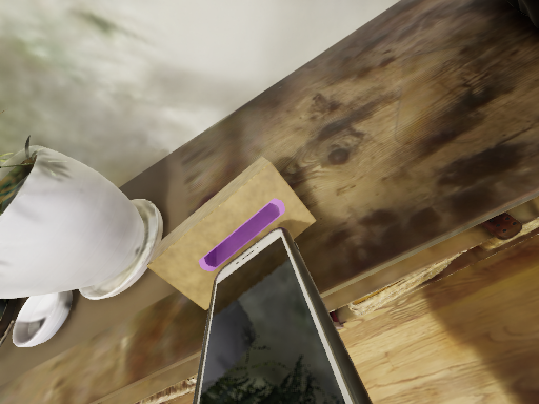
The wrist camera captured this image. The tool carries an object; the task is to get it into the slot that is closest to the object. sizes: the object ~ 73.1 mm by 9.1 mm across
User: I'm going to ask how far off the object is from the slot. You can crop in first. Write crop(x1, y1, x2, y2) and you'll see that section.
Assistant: crop(100, 124, 380, 404)
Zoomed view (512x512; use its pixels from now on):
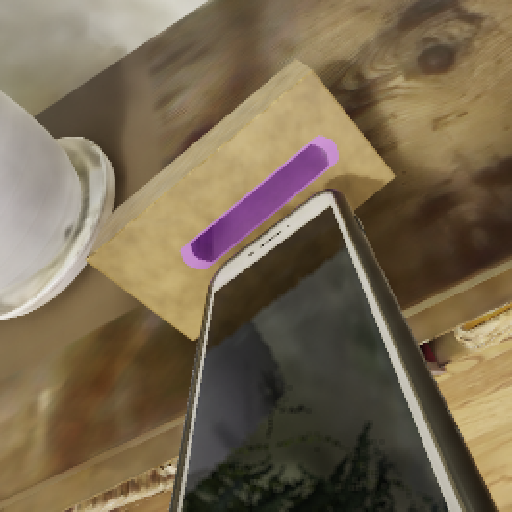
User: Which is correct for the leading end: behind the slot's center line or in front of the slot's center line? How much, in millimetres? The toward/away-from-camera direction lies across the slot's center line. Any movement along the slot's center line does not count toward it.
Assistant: Behind, 8 mm
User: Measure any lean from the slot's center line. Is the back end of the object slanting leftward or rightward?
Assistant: It slants leftward.
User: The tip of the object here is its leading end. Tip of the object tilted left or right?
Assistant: Right
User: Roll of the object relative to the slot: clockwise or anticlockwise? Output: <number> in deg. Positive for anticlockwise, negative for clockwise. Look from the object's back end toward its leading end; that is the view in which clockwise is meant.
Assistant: -0.8
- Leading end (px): (275, 232)
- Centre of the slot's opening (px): (260, 204)
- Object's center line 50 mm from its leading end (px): (282, 309)
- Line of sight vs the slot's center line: 27.0°
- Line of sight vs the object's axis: 30.0°
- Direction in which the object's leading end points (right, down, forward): [-0.12, -0.30, 0.94]
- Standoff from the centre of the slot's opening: 13 mm
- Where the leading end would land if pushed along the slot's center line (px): (272, 218)
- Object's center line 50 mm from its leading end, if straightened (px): (294, 308)
